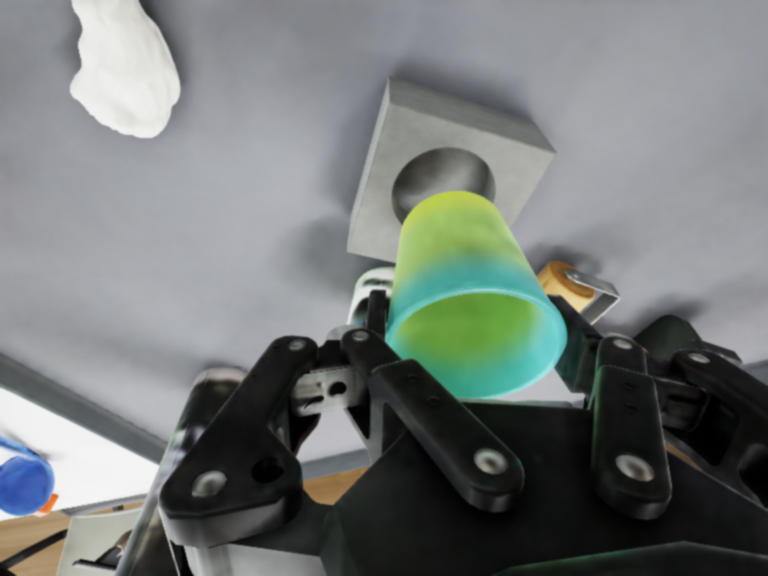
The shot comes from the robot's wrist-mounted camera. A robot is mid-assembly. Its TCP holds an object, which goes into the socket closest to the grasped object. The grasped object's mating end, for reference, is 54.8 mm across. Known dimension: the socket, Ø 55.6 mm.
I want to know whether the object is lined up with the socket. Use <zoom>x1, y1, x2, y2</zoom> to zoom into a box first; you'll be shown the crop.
<zoom>280, 120, 640, 480</zoom>
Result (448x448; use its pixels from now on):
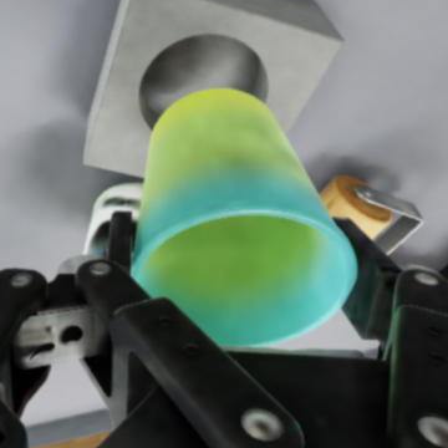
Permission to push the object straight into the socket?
No. Shift the object 7.7 mm closer to the camera. Then slide it straight in.
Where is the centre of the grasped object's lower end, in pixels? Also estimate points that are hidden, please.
[213, 142]
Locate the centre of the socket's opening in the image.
[203, 96]
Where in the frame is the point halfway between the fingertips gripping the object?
[223, 232]
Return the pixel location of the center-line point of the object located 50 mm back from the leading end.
[228, 230]
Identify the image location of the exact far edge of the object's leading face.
[222, 188]
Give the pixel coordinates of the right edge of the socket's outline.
[268, 80]
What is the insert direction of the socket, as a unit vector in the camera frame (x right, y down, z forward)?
[0.00, -0.68, 0.73]
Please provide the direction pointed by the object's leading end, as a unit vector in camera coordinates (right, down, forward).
[0.03, -0.68, 0.73]
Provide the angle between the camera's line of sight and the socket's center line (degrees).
31°
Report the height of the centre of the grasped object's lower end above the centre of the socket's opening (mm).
23.9 mm
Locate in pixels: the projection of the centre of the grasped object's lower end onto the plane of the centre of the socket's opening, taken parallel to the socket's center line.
[206, 111]
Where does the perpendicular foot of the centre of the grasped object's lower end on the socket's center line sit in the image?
[209, 127]
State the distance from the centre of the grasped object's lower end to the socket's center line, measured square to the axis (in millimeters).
7.7 mm
